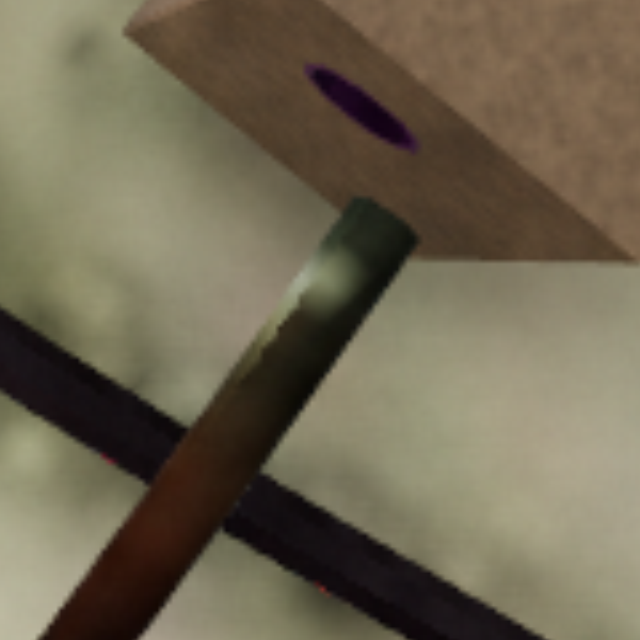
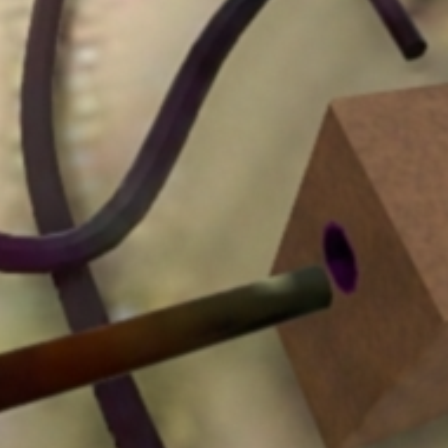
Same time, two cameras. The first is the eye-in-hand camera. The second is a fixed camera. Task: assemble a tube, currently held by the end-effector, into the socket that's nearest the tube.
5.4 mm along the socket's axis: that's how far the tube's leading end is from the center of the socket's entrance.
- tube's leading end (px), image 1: (388, 217)
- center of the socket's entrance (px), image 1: (360, 108)
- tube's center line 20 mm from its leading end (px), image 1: (199, 468)
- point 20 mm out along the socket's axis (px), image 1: (177, 349)
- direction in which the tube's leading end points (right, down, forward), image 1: [0.62, -0.77, 0.16]
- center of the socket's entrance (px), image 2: (339, 258)
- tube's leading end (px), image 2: (323, 286)
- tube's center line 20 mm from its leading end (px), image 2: (139, 335)
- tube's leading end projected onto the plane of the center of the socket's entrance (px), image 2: (365, 274)
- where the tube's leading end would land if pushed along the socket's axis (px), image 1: (438, 151)
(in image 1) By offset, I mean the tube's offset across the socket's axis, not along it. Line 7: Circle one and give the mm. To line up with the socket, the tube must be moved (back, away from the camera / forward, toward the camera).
Back, away from the camera, 2.9 mm
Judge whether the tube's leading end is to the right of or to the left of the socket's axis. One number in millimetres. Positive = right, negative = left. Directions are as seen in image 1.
+5.6
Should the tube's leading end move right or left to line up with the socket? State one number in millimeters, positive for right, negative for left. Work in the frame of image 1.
-5.6
